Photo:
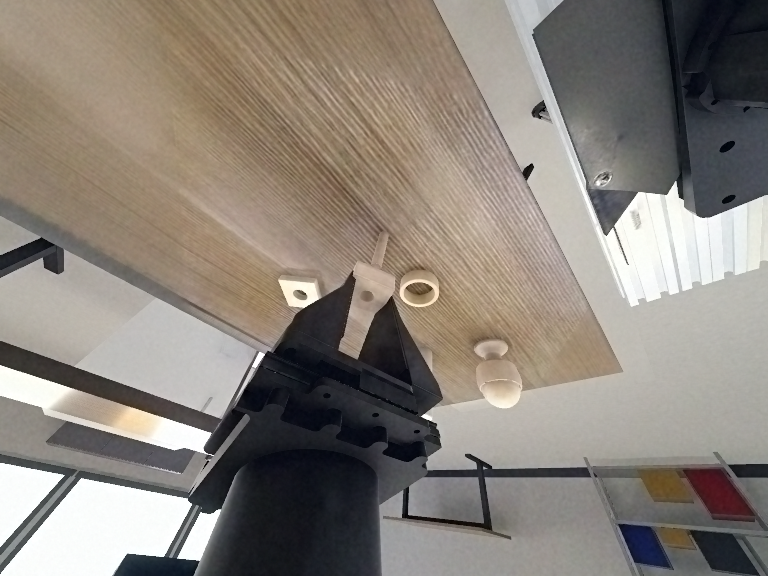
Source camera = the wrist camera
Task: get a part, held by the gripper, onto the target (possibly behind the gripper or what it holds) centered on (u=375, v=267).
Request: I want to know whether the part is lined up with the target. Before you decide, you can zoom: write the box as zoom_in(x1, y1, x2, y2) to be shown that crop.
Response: zoom_in(310, 240, 410, 340)
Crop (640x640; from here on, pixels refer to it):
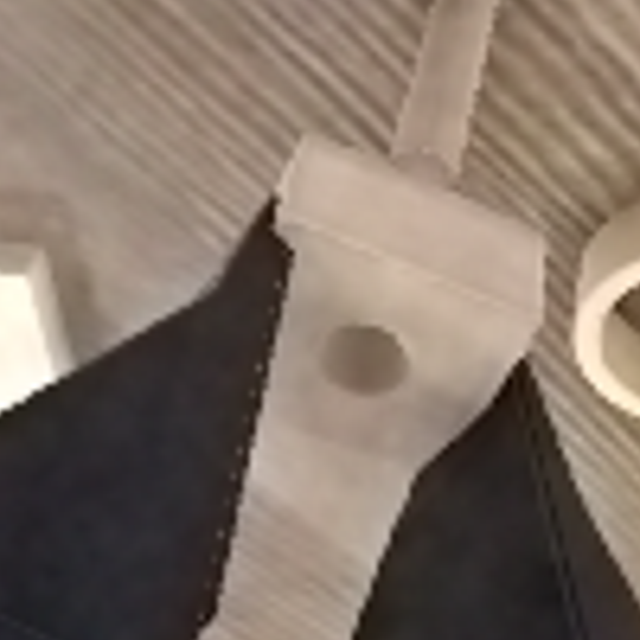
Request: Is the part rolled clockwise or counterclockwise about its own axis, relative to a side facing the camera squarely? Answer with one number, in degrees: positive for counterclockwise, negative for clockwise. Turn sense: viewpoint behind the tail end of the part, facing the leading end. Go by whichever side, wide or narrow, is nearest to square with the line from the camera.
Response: -14
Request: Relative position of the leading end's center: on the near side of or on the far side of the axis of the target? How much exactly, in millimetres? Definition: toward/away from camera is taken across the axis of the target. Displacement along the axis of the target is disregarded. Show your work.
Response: Leading end at (382, 270), target at (419, 177)
Gap along the axis ≈ 14.7 mm
Pushed straight on, it lands at (402, 192)
Its miss has a component of 18.0 px to the far side
Scale that way ≈ 6.32 px/mm
Offset = 18.0 / 6.32 = 2.8 mm
So: far side, 2.8 mm
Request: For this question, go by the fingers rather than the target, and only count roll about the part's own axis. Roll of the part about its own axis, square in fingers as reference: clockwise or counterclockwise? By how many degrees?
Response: counterclockwise, 12°
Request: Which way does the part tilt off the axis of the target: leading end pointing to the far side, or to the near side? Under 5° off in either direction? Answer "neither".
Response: neither
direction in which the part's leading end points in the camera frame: [0.08, -0.64, 0.76]
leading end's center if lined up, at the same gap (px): (399, 255)
